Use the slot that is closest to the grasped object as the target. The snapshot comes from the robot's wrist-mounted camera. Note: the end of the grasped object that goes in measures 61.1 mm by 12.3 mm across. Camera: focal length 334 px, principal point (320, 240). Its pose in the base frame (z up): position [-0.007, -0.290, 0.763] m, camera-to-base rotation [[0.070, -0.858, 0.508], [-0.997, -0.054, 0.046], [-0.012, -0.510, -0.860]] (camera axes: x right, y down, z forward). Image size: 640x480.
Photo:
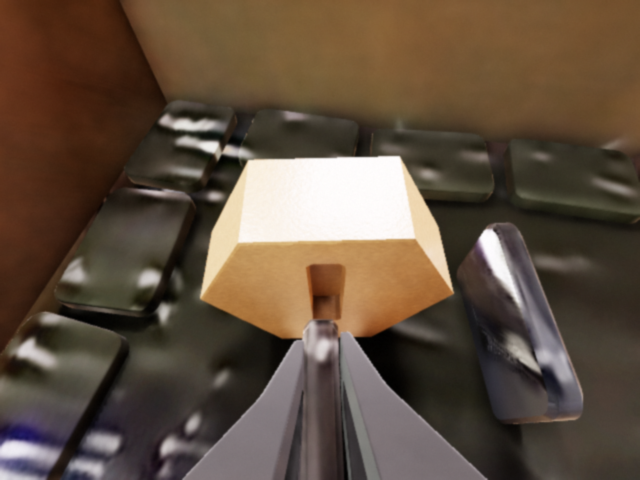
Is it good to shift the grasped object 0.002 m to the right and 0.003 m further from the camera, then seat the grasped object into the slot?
No. That move goes the wrong way. Swing the grasped object's rear end 7° nearer to the camera, pivoting on its leading end. Move the grasped object 0.002 m to the right and 0.003 m nearer to the camera. Then slide it straight in.
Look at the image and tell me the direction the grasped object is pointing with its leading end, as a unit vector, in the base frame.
[0.99, 0.09, 0.11]
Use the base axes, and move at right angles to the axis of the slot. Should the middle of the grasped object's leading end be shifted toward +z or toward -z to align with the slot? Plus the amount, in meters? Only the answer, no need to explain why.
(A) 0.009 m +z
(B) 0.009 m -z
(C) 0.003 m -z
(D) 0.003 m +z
D
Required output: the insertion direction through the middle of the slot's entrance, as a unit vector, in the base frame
[1.00, 0.09, 0.00]
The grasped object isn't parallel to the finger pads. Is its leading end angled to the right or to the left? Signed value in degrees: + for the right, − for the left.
0
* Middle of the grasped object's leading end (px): (322, 329)
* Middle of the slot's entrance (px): (326, 297)
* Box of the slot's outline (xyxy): [305, 263, 347, 320]
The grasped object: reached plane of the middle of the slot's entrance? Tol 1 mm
No
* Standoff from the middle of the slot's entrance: 0.012 m
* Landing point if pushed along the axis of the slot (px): (321, 300)
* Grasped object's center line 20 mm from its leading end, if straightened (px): (323, 382)
